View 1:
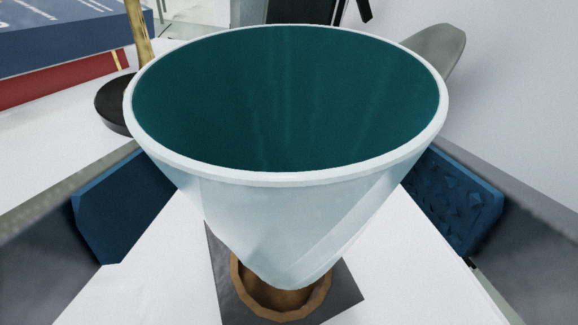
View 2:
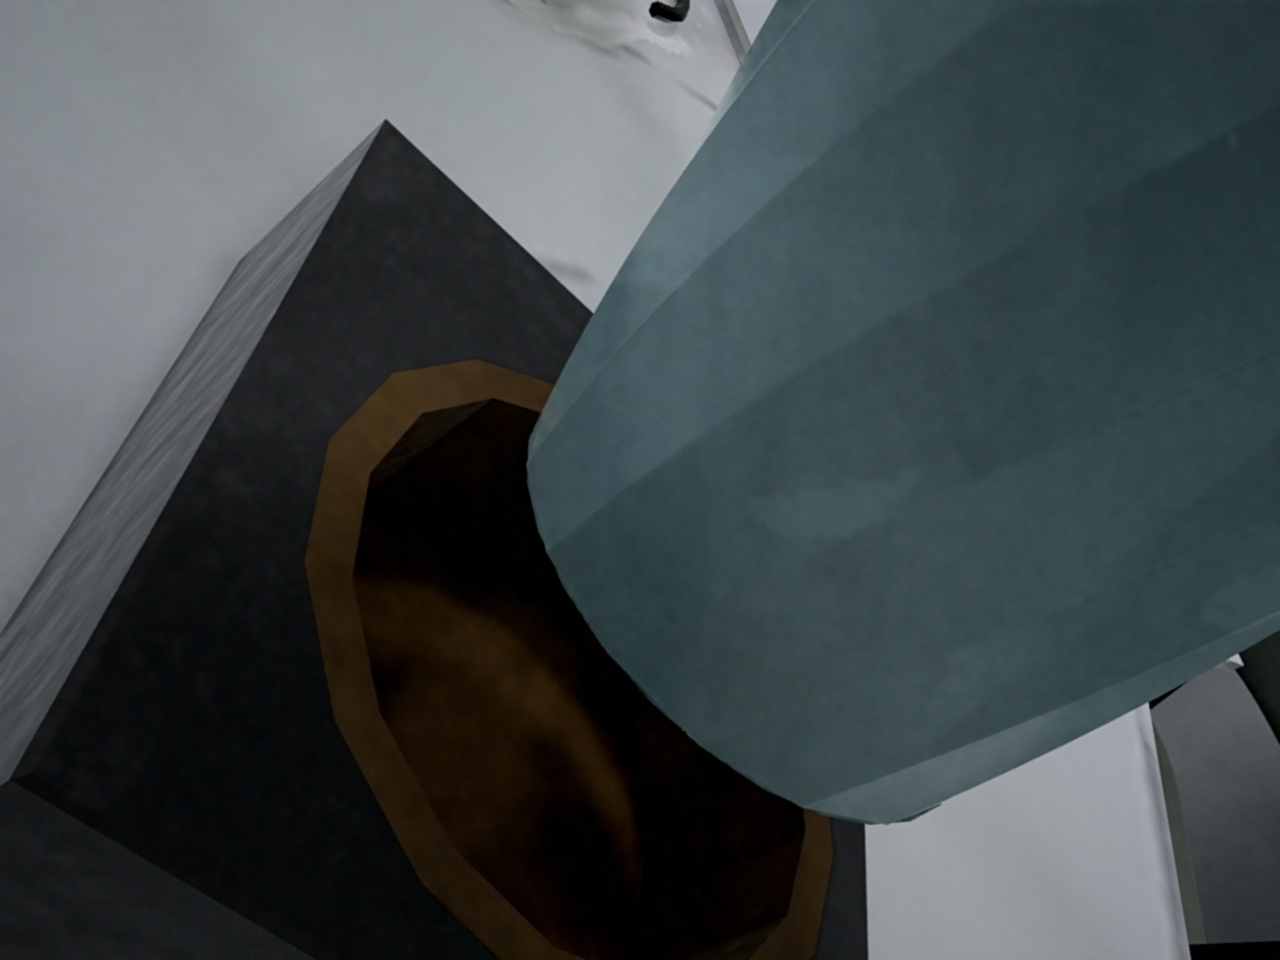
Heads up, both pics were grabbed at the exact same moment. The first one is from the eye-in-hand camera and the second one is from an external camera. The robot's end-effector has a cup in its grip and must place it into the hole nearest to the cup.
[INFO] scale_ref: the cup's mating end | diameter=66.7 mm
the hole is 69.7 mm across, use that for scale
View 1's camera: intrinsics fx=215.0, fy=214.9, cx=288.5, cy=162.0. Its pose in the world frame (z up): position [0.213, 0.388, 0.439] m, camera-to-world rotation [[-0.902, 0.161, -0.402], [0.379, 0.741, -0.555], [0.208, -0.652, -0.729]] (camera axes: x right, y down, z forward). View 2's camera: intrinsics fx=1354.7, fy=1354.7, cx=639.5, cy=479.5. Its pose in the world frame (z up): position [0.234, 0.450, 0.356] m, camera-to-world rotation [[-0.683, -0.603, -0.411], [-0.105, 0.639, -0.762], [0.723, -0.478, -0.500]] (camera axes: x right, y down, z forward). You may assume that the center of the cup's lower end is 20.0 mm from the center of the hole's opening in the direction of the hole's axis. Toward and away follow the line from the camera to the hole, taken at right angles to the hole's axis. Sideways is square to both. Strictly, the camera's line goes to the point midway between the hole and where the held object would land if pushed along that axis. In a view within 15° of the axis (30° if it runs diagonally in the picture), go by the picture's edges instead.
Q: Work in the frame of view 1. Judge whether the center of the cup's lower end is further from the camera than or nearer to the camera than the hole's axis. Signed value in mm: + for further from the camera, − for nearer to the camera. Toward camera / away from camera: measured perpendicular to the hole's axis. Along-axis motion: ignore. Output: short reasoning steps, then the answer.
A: View 1: leading end at x=289, y=244, hole at x=283, y=258
View 2: leading end at x=758, y=581, hole at x=607, y=668
Let g be the gap along the axis, d the offset away from view 1's camera, and s the offset to the right in view 1
s ≈ -1.1 mm
In view 1 it looks 10.3 mm out along the axis: 0.35 g + 0.94 d + 0.01 s = 10.3
In view 2 it looks 18.4 mm out along the axis: 0.82 g + 0.55 d - 0.16 s = 18.4
Solving: g = 19.8 mm, d = 3.6 mm
Answer: 3.6
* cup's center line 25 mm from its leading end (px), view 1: x=289, y=228
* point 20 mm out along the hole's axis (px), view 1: x=288, y=249
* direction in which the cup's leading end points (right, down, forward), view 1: [0.01, 0.68, 0.73]
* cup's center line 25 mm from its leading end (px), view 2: x=919, y=423
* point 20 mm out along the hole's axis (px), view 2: x=744, y=589
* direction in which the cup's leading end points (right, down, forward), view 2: [-0.58, 0.65, 0.49]
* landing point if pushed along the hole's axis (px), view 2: x=623, y=658
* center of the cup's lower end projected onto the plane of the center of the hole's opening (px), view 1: x=284, y=253

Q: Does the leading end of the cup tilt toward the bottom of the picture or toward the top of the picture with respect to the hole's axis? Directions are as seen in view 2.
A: down

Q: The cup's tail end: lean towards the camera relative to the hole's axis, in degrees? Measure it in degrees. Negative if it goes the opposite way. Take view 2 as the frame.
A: 2

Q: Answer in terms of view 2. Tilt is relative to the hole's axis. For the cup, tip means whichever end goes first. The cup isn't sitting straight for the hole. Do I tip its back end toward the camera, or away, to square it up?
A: Away
